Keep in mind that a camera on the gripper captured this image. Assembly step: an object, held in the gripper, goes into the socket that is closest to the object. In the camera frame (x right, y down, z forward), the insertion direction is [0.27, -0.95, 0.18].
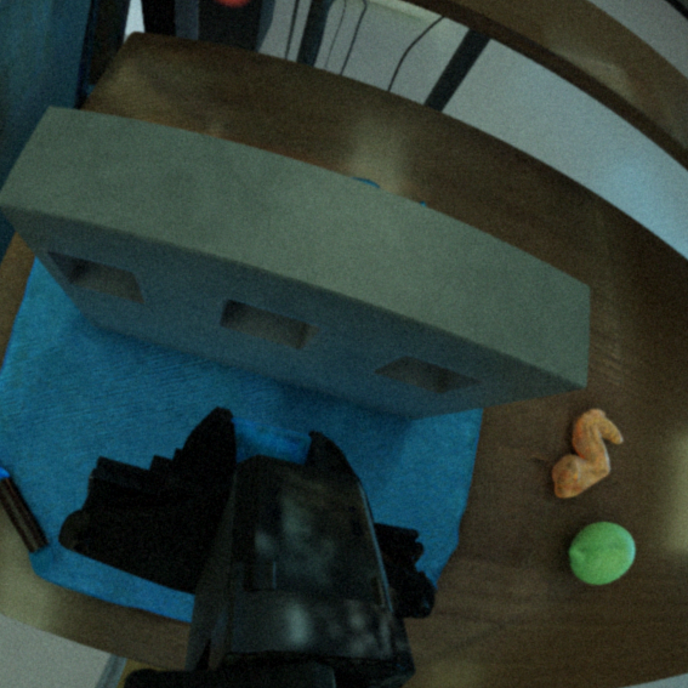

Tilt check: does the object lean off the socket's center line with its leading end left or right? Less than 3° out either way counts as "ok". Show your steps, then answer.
Leading end at [266, 424]
10 mm back along its center line: [259, 451]
If it were straight, that would be at [258, 451]
The difference has a component of 0.3 px right
At about 2.81 px/mm, that's 0.3 / 2.81 = 0.1 mm
Its tail end leans asin(0.1 / 10) = 1° that way, so its leading end points left
Answer: ok
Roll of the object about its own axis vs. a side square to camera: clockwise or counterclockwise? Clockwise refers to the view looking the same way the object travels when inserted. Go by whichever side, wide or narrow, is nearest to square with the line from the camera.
clockwise
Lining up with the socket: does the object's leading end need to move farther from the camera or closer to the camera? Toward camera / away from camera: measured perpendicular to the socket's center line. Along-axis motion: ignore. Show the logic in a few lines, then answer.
Leading end at [266, 424], socket at [266, 326]
Gap along the axis ≈ 33.1 mm
Pushed straight in, it lands at [289, 337]
Its miss has a component of 4.5 px farther from the camera
Scale that way ≈ 0.79 px/mm
Offset = 4.5 / 0.79 = 5.7 mm
Answer: closer
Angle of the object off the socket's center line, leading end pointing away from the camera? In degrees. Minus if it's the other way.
-6
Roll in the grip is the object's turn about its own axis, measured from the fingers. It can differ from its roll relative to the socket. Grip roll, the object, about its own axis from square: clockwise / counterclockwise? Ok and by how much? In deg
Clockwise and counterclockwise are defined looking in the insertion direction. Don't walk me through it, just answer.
clockwise, 1°
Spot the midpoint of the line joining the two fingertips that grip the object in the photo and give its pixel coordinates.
[260, 442]
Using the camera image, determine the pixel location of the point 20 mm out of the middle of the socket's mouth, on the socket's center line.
[251, 379]
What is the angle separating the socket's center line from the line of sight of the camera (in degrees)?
73°
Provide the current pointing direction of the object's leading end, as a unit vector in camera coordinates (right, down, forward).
[0.26, -0.96, 0.08]
